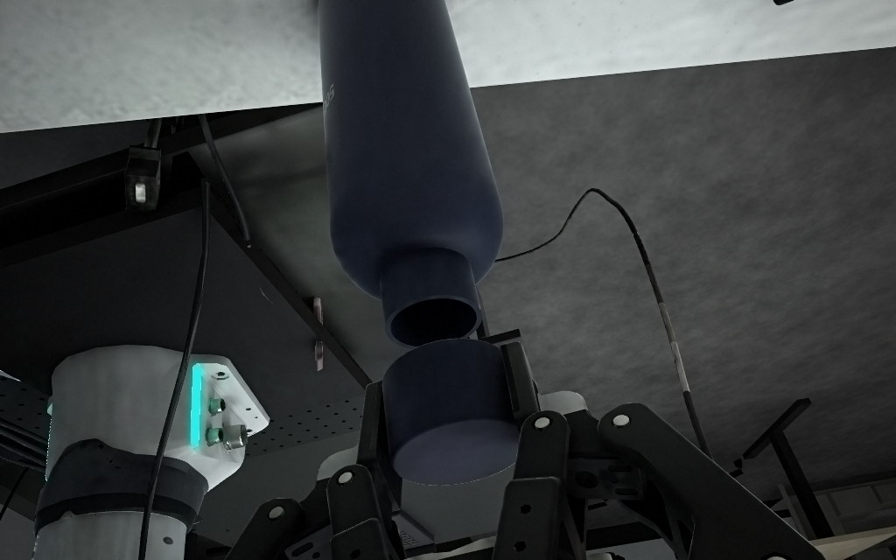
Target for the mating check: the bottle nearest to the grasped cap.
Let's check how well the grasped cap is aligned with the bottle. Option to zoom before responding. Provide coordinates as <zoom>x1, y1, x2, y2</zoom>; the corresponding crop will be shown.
<zoom>200, 180, 540, 520</zoom>
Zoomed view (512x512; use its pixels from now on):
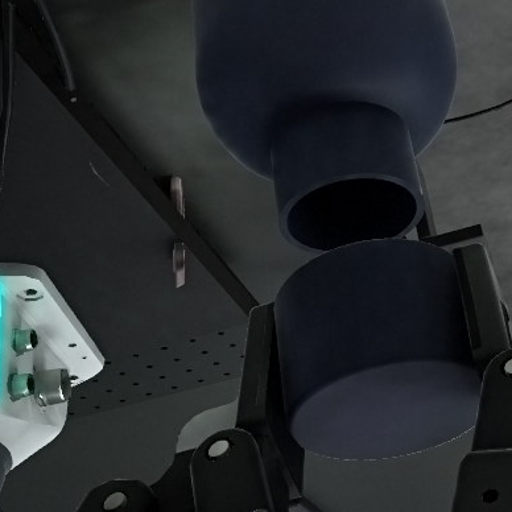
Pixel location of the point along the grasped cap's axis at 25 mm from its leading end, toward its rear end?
(391, 400)
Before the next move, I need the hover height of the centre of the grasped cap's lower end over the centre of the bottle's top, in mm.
29.7 mm
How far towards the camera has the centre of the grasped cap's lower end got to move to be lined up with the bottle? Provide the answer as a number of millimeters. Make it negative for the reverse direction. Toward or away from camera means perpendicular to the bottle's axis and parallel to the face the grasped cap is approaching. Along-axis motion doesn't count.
-14.5
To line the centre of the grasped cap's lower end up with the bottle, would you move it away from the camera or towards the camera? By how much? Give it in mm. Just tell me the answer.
Away, 14.5 mm
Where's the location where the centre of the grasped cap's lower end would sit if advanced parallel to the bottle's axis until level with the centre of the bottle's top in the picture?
(352, 183)
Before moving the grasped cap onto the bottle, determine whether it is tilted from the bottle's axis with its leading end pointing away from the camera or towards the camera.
Away
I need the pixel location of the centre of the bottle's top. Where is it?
(352, 216)
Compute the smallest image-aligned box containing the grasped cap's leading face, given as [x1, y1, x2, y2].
[273, 236, 466, 346]
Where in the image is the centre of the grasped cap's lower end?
(371, 295)
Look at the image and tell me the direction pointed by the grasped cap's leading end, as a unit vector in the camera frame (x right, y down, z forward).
[-0.16, -0.74, 0.65]
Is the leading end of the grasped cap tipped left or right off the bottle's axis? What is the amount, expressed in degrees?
Left, 1°
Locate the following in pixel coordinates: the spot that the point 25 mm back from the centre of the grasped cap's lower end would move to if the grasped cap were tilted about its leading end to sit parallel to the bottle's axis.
(390, 405)
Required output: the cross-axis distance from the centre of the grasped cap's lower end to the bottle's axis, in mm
14.5 mm
